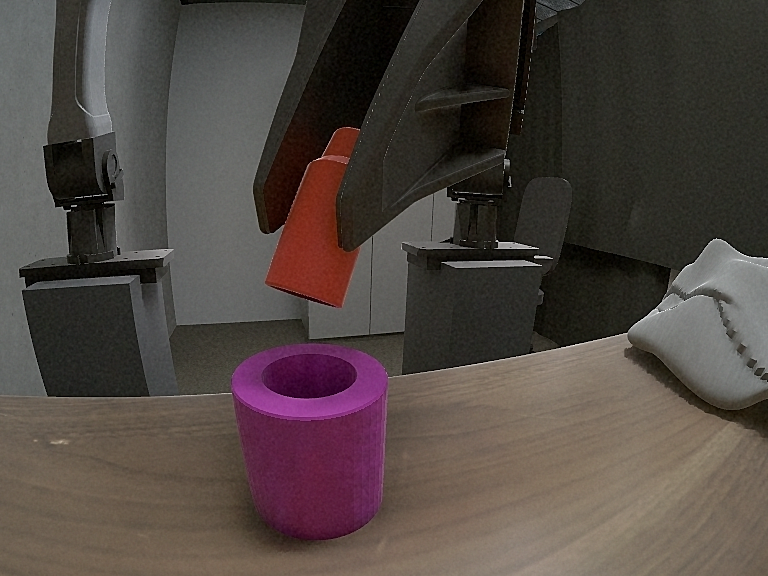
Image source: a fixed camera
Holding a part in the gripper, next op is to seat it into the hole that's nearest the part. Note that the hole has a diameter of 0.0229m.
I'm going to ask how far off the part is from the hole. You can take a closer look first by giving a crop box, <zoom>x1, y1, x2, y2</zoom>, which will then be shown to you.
<zoom>170, 170, 480, 480</zoom>
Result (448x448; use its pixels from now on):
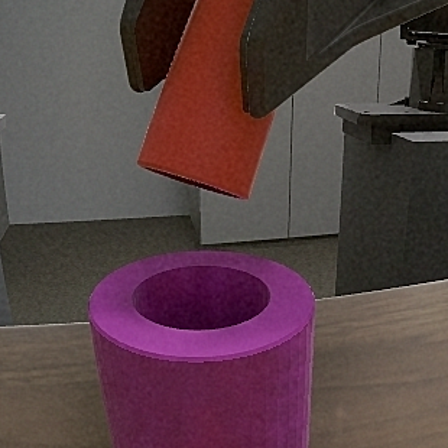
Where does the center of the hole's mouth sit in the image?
[201, 294]
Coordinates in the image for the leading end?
[192, 183]
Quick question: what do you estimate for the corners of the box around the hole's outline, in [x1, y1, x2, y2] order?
[132, 265, 270, 330]
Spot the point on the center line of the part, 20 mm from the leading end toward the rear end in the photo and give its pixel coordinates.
[232, 62]
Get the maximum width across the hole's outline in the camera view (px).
139 px
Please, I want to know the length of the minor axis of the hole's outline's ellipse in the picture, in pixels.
65 px
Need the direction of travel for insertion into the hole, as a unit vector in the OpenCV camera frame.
[-0.04, 0.97, 0.25]
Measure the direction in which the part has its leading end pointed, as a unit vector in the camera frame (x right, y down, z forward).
[-0.28, 0.95, -0.14]
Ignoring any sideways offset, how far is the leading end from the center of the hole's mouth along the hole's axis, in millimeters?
19 mm
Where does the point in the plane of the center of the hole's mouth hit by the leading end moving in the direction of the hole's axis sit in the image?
[196, 294]
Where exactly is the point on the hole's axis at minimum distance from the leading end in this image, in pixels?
[197, 183]
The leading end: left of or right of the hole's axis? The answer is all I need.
Left
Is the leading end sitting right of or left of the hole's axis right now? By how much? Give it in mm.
Left, 1 mm
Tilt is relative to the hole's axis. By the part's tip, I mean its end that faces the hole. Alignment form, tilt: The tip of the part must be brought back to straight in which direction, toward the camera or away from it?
The tip must be brought back 19° away from the camera.
